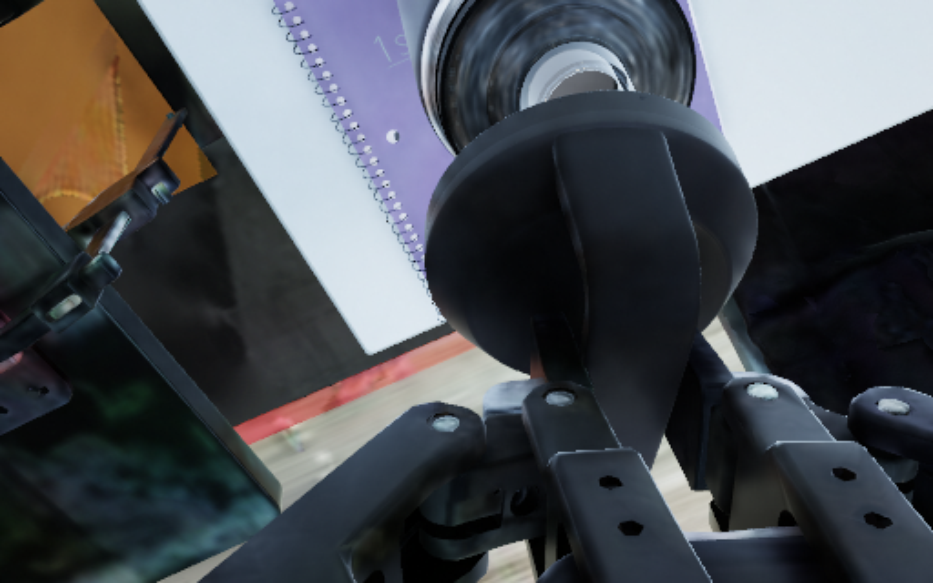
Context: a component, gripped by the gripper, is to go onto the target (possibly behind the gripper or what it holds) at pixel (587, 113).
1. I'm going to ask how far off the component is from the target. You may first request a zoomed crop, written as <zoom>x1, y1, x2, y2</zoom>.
<zoom>390, 0, 910, 520</zoom>
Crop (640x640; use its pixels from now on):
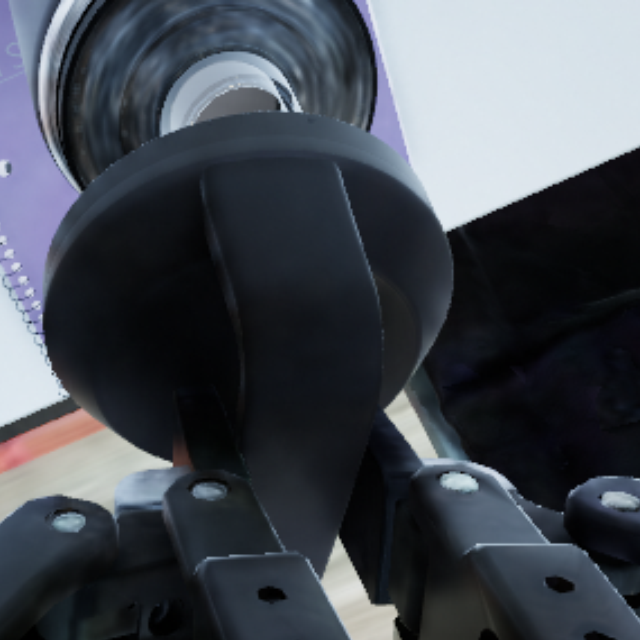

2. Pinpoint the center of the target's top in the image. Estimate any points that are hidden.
(243, 139)

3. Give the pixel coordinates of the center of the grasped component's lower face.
(236, 279)

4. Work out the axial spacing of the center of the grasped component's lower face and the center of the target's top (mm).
32.8

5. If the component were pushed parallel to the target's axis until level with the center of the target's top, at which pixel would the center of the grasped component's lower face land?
(201, 214)

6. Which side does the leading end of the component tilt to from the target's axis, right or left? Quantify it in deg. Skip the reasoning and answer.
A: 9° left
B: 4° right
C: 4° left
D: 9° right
B

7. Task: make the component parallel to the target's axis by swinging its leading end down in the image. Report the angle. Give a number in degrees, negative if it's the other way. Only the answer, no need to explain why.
+14

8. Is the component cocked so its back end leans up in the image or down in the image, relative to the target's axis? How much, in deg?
14° down

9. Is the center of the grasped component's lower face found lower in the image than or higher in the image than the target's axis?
Lower

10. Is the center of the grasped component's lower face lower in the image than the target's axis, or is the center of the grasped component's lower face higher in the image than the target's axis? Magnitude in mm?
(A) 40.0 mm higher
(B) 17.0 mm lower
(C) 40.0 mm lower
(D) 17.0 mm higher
B

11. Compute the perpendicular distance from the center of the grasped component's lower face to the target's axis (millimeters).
18.9
